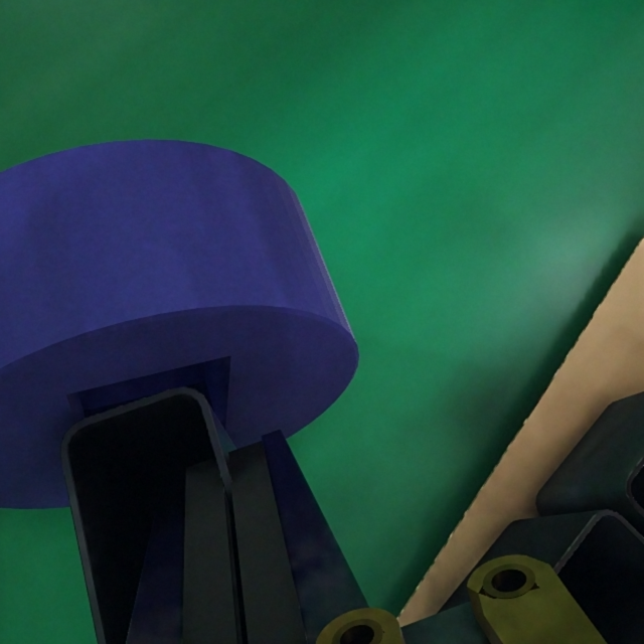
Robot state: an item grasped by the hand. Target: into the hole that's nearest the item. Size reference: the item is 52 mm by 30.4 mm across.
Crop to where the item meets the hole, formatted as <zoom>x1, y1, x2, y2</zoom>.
<zoom>0, 230, 350, 580</zoom>
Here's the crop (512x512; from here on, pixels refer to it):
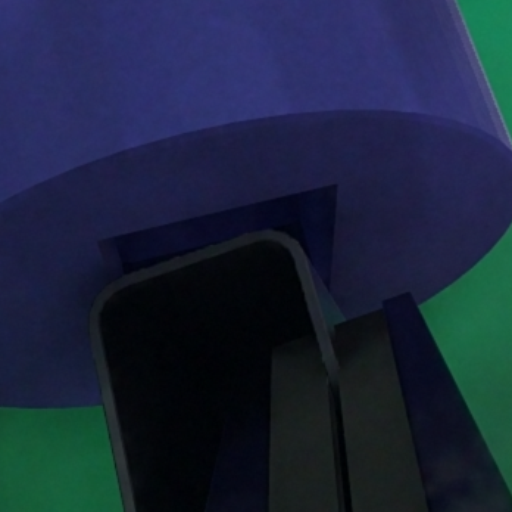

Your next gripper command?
Roll the item 12.3 deg clockwise, as seen from its tail end. Move the item 3.2 mm to the near side. Then guide it straight in.

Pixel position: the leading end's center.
(235, 305)

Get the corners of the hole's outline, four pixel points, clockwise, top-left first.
(96, 240), (337, 183), (327, 318), (144, 368)

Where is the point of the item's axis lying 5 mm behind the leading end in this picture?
(242, 334)

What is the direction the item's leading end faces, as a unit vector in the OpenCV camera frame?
[-0.32, -0.85, 0.41]

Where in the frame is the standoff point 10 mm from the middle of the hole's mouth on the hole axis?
(245, 345)

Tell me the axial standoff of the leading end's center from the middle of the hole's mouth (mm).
2.0

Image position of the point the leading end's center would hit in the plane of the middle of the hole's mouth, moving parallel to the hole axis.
(232, 293)

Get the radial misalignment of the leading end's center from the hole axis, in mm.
3.2
